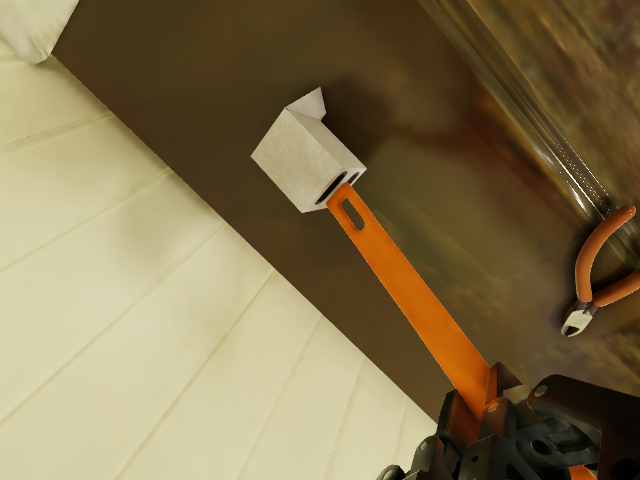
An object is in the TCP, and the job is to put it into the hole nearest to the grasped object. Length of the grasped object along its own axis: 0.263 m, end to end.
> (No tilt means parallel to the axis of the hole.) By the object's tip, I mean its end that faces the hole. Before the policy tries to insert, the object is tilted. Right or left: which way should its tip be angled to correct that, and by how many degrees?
Left, 6 degrees
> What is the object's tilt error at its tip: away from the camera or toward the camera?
The tip is off by 18° away from the camera.
